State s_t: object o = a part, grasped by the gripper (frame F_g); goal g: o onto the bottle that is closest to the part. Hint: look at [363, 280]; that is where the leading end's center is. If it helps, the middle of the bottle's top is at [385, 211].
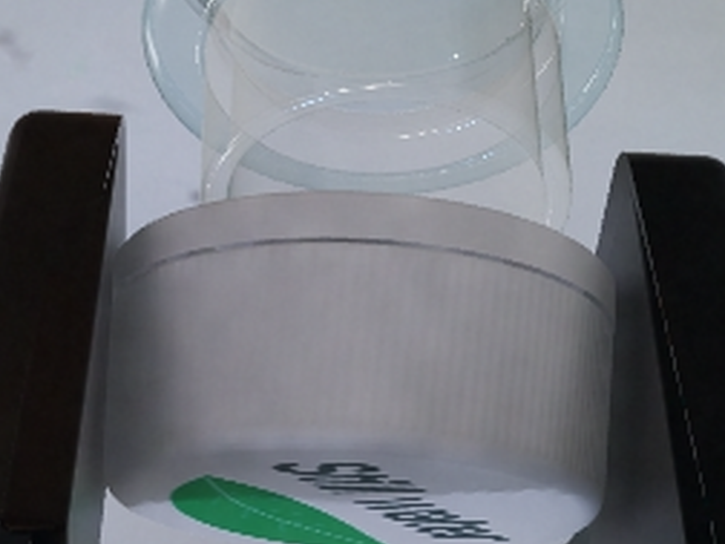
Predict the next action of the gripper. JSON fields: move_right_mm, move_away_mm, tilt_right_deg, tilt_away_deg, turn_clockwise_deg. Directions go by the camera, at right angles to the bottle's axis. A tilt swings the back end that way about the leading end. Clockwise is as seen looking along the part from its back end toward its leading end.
{"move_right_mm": 1.6, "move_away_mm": 1.0, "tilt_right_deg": 4, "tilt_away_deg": -18, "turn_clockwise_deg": 0}

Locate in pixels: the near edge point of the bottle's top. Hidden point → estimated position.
[384, 85]

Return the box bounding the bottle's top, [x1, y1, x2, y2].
[198, 86, 572, 320]

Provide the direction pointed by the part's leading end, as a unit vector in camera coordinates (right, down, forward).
[0.05, -0.94, 0.33]

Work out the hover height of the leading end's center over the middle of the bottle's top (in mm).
6.5 mm

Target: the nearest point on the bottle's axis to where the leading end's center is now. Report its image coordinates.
[387, 289]

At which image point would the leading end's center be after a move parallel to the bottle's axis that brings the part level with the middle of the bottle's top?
[362, 203]

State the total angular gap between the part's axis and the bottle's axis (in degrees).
18°
